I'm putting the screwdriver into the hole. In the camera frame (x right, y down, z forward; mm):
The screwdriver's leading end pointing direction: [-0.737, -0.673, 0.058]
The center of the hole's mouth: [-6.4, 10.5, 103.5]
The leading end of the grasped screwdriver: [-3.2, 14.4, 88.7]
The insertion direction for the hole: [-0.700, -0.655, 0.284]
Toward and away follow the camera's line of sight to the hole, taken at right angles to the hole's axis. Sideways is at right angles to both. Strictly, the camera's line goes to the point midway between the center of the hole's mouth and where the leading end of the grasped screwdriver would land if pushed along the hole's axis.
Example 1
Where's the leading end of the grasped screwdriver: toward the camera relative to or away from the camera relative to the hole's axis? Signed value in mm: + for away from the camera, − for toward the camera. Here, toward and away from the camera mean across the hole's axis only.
-12.5
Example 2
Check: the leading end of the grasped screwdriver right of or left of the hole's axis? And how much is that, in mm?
left, 2.4 mm
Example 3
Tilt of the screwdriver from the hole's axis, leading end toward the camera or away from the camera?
toward
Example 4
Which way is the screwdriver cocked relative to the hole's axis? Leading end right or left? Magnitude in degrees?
left, 2°
